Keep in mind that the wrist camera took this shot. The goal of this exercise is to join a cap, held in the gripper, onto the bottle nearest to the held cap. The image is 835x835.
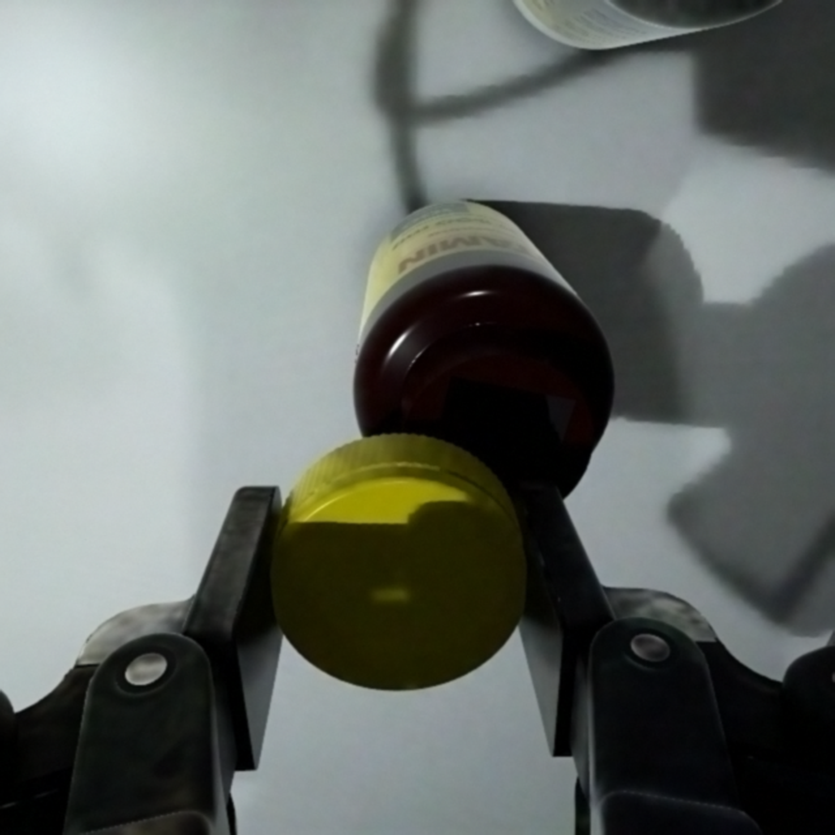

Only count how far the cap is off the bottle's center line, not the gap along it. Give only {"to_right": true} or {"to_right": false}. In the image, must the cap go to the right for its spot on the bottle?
{"to_right": true}
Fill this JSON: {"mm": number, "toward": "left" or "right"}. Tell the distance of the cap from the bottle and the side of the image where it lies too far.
{"mm": 18, "toward": "left"}
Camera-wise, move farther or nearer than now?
Nearer
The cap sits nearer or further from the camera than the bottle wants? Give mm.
Further, 13 mm.
